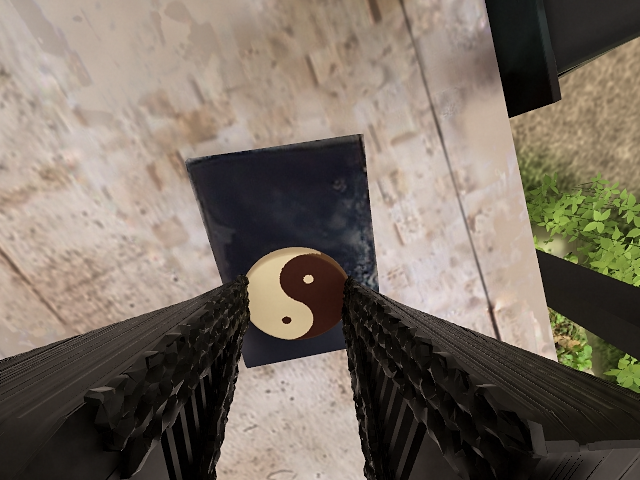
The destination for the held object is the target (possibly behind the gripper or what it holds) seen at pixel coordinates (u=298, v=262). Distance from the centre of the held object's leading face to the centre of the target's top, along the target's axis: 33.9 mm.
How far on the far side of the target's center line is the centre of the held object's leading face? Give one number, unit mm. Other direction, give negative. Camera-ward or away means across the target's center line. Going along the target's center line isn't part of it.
-0.6
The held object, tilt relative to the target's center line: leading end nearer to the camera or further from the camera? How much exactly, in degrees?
7° nearer
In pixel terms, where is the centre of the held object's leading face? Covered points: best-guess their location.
[297, 293]
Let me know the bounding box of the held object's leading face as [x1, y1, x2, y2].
[242, 246, 349, 334]
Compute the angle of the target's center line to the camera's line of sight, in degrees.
21
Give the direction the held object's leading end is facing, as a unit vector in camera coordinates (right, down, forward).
[-0.08, -0.40, 0.91]
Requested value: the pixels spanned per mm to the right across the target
2.0
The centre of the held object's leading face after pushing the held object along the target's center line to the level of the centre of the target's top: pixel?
[298, 261]
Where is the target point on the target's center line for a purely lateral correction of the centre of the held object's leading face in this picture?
[297, 295]
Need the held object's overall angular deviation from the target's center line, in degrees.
7
